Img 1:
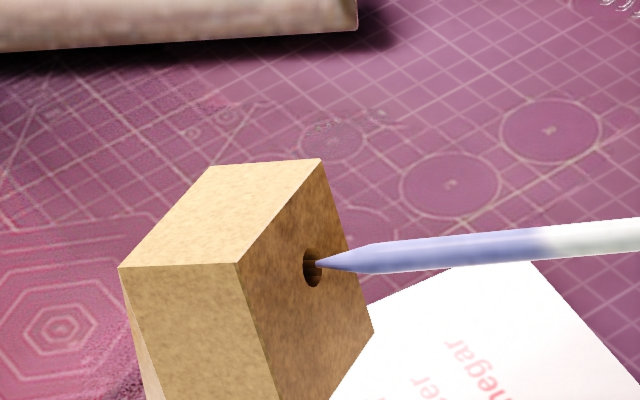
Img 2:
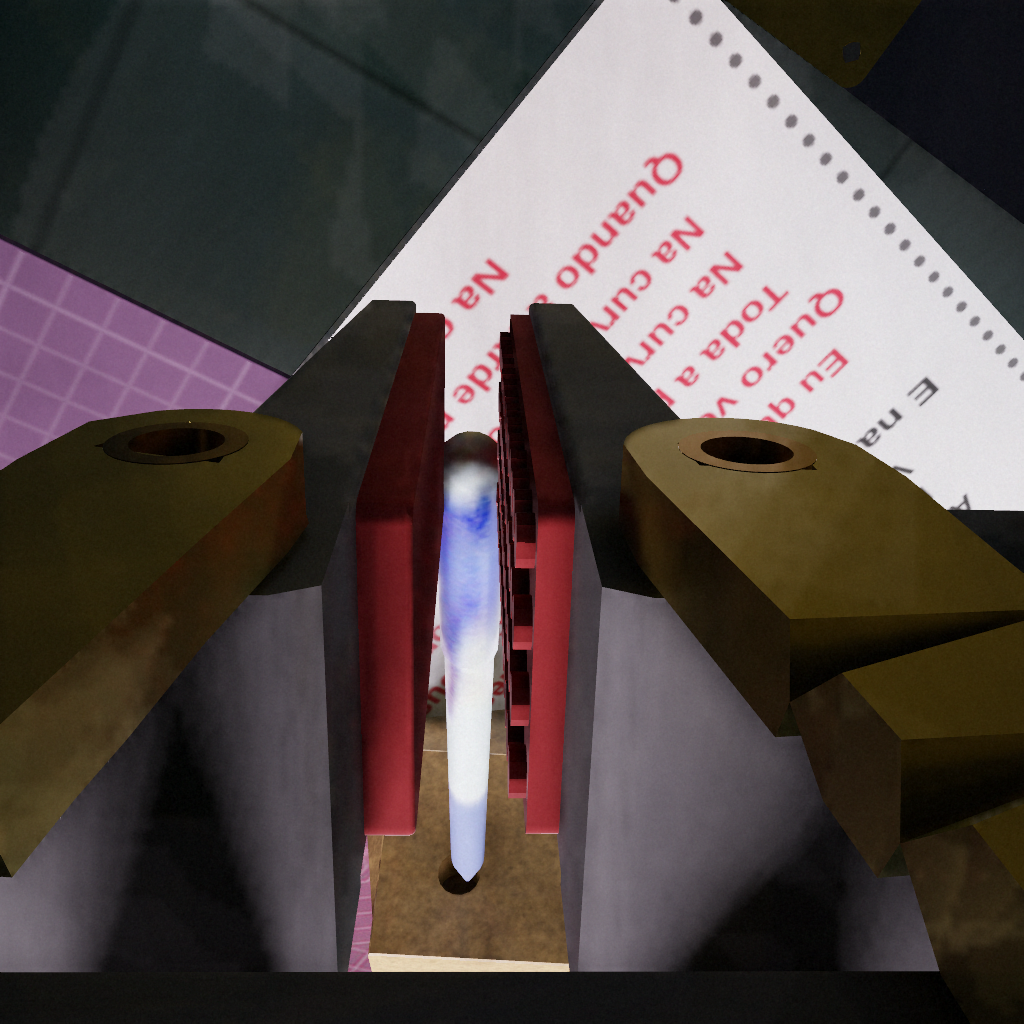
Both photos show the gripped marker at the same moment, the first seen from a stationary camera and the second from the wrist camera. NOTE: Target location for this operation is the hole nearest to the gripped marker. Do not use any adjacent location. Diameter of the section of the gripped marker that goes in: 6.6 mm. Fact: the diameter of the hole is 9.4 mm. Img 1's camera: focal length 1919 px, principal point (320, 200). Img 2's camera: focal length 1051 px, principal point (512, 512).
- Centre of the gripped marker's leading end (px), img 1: (316, 264)
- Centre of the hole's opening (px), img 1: (312, 266)
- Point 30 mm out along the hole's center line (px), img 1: (431, 261)
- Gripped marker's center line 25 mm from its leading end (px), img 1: (414, 255)
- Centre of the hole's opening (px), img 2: (458, 873)
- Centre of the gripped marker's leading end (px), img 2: (467, 877)
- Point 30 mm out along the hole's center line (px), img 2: (458, 821)
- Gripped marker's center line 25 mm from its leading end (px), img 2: (467, 841)
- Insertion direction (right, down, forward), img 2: [-0.04, 0.62, 0.78]
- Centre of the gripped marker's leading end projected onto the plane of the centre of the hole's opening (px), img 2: (467, 881)
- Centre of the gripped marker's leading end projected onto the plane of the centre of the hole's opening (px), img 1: (306, 264)
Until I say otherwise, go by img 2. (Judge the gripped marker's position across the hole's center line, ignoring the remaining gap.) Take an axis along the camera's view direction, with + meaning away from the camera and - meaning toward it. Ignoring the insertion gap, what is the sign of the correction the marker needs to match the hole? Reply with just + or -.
+
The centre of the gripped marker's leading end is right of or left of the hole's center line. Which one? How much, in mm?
2 mm right
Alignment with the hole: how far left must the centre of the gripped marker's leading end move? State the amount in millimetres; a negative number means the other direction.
+2
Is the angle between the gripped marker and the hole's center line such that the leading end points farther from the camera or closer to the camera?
Farther
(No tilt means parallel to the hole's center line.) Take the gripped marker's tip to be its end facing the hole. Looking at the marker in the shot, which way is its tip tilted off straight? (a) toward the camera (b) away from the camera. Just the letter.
b
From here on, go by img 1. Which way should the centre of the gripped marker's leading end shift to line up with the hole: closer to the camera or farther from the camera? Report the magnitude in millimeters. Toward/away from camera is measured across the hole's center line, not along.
3 mm farther
